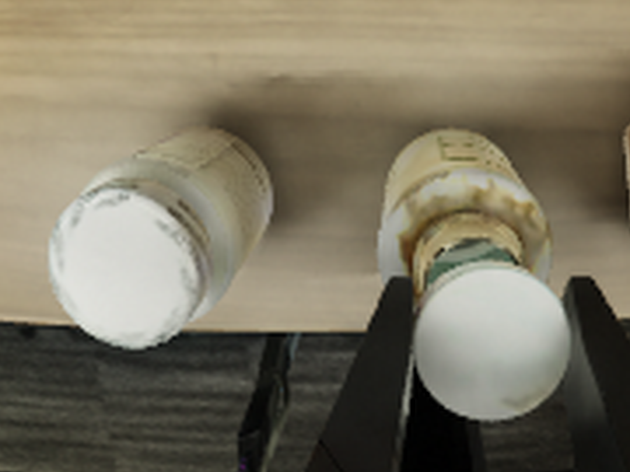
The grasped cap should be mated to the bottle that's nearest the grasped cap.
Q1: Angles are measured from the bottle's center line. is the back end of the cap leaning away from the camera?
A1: no
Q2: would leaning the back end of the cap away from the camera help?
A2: yes
